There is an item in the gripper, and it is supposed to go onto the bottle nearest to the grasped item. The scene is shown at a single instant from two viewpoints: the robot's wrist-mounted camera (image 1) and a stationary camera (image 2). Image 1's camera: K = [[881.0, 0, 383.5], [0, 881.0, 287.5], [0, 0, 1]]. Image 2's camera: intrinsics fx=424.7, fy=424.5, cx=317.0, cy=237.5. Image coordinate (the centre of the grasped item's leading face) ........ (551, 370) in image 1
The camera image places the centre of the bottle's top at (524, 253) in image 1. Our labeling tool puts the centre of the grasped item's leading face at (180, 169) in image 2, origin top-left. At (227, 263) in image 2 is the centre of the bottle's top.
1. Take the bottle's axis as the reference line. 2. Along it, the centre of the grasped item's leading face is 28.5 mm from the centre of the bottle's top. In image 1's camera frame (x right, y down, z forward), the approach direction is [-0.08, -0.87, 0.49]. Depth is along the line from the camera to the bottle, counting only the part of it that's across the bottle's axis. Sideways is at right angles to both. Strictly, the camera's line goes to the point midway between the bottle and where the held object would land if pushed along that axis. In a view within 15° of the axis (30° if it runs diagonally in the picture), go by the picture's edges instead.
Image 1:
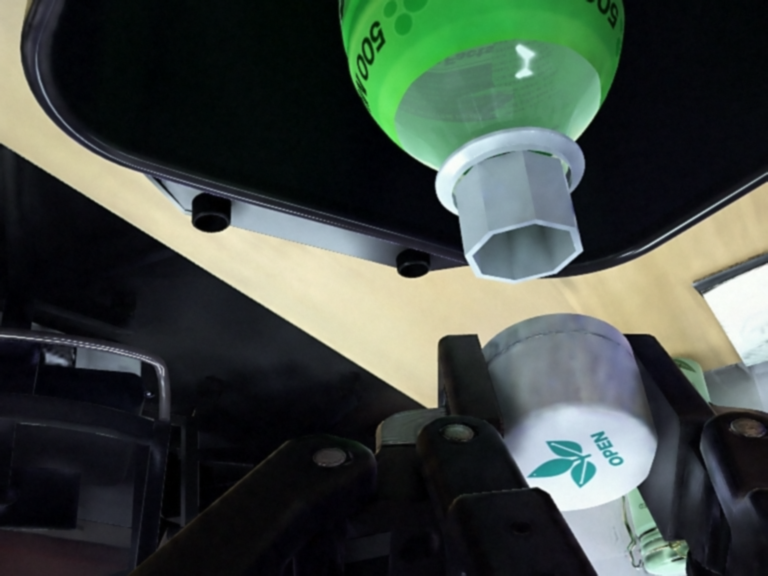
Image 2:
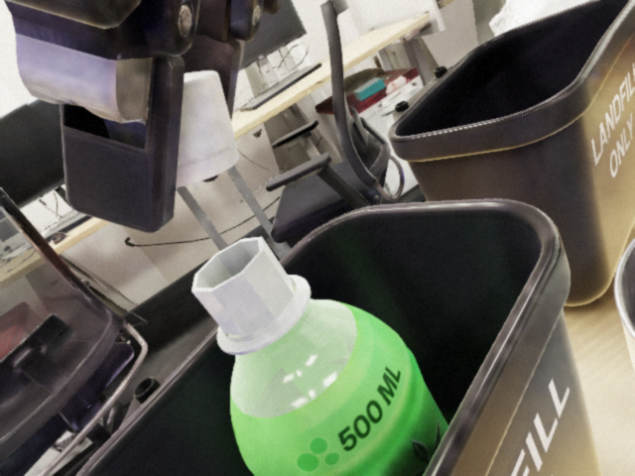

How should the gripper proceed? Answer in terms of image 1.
Tilt the item's back end 19° away from the camera, pivoting on its leading end. Shift the item 5.0 mm away from the camera. Then slide it straight on.
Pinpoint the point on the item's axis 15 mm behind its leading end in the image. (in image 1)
(564, 435)
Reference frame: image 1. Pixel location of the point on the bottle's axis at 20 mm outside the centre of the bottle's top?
(540, 341)
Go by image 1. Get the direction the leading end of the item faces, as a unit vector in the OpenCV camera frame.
[-0.01, -0.66, 0.75]
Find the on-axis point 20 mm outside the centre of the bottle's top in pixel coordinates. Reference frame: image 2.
(185, 205)
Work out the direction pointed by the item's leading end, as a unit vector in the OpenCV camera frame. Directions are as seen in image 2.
[0.15, 0.88, 0.46]
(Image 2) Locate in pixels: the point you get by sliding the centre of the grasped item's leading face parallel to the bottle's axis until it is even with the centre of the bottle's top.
(242, 256)
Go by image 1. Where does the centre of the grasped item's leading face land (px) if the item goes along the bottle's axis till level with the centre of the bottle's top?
(525, 240)
